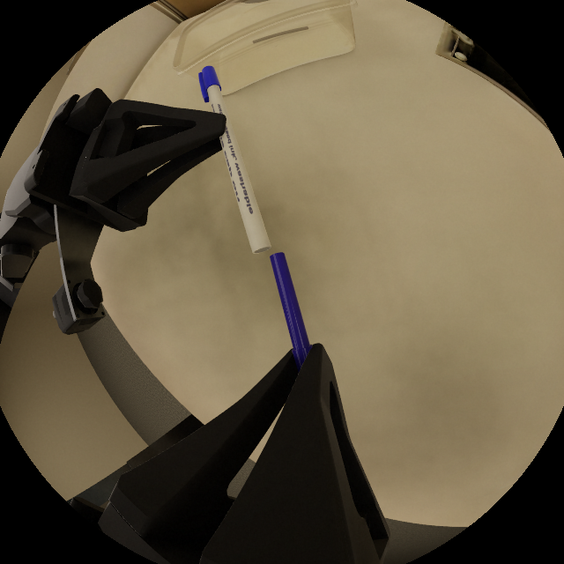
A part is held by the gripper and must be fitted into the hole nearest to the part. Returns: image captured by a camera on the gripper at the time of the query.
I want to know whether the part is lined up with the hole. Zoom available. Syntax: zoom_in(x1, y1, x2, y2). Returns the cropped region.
zoom_in(220, 190, 340, 310)
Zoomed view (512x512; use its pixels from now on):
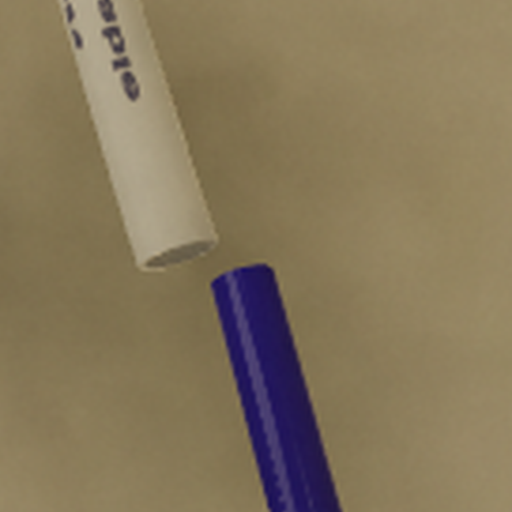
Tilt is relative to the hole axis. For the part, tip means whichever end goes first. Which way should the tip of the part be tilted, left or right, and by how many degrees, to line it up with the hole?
Left, 3 degrees
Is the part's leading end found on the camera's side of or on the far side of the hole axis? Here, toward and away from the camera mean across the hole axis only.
Camera's side
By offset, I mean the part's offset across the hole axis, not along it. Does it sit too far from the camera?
No.
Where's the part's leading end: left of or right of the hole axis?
Right
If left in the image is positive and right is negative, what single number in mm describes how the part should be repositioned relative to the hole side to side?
+5 mm
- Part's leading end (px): (242, 277)
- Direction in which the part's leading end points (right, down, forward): [-0.25, -0.95, 0.19]
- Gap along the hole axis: 5 mm
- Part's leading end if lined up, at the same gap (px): (193, 302)
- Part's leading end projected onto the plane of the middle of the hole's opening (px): (226, 228)
